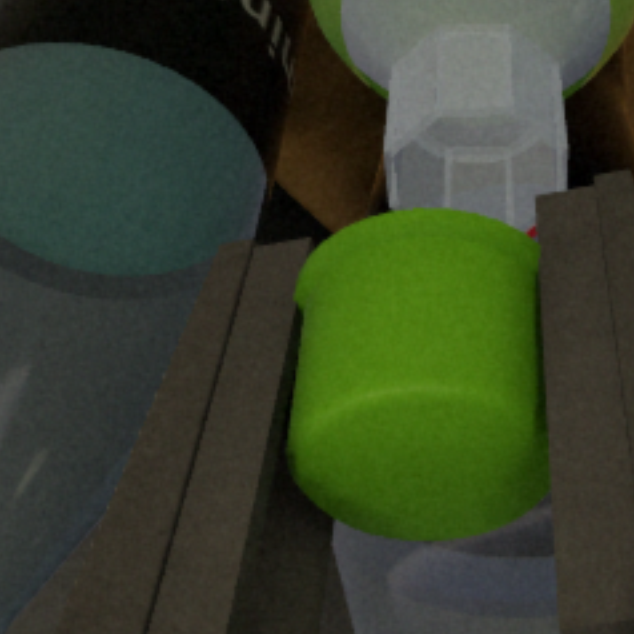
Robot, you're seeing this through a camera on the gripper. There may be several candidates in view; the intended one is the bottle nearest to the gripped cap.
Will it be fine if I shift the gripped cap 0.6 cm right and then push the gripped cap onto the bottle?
Yes. It's already straight, so go ahead.
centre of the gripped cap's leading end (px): (430, 303)
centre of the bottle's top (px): (476, 178)
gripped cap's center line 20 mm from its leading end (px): (428, 451)
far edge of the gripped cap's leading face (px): (430, 384)
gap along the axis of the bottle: 2.2 cm
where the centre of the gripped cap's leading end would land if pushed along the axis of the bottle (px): (435, 179)
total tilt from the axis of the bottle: 2 deg
